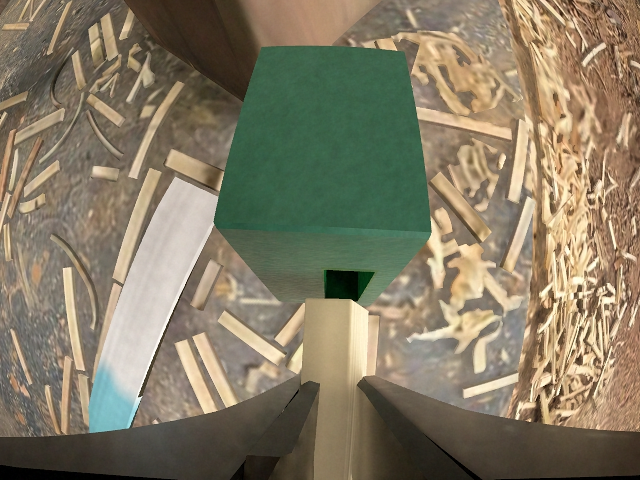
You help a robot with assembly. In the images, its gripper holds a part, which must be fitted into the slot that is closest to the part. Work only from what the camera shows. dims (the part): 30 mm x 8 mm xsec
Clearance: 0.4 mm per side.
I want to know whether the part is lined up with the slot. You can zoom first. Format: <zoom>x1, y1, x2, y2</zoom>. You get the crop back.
<zoom>130, 170, 440, 480</zoom>
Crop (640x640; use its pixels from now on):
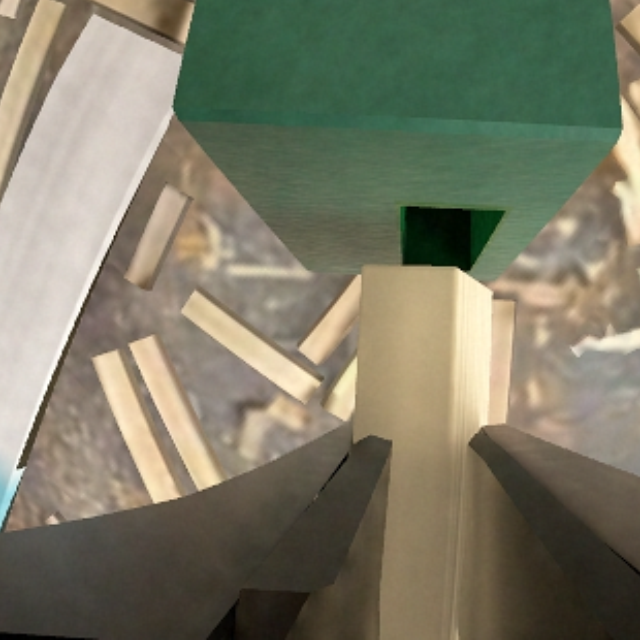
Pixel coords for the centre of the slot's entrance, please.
[442, 246]
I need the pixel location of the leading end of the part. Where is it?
[440, 280]
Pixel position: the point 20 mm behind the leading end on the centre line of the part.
[432, 471]
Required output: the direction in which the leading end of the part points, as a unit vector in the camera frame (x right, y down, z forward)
[0.05, -0.96, 0.28]
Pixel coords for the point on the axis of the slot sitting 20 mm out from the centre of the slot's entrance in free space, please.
[432, 438]
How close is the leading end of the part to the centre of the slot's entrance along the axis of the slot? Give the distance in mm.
3.6 mm
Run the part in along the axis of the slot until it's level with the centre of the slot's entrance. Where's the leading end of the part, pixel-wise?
[442, 245]
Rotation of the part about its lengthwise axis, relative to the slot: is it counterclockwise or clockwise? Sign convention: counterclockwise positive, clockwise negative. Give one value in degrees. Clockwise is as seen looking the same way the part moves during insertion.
12.8
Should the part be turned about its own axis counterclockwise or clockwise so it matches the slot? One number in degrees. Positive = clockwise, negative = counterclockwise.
12.8
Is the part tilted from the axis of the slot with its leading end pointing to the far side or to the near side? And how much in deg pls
4.3 degrees to the near side
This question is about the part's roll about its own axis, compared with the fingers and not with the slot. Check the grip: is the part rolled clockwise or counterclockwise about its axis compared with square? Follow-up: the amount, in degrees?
12.8 degrees counterclockwise
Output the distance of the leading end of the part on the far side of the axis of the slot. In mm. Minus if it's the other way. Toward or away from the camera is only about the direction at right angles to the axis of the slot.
-0.2
